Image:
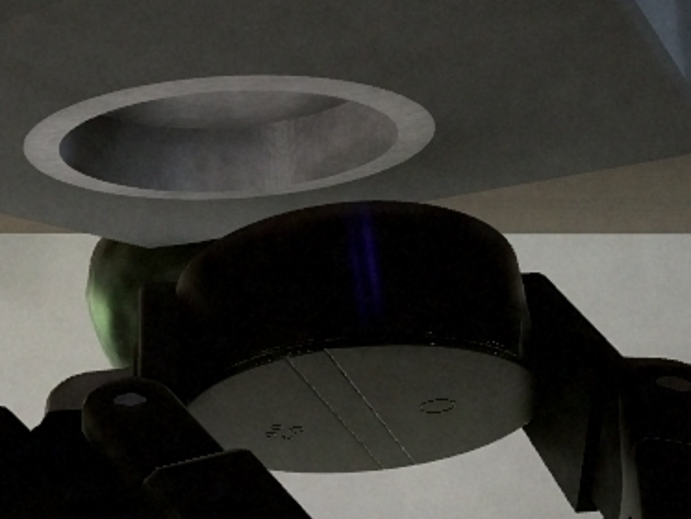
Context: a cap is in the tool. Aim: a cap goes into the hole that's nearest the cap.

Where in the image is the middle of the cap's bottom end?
[342, 290]
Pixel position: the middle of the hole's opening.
[227, 149]
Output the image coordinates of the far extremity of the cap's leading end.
[341, 358]
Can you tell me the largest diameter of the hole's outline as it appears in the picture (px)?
338
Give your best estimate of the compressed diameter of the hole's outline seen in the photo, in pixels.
100
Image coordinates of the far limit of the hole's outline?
[237, 190]
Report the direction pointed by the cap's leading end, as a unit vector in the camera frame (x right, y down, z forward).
[-0.02, -0.86, 0.52]
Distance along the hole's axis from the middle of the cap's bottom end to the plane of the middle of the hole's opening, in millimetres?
25.8 mm
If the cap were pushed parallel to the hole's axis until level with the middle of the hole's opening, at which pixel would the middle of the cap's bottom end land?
[332, 141]
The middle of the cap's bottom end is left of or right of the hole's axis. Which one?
right
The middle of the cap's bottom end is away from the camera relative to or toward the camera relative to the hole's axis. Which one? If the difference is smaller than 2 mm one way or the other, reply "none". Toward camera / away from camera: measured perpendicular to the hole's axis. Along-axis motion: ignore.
none
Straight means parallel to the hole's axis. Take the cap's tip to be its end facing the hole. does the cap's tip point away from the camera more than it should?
yes
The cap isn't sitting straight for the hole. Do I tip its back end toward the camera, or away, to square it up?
Away
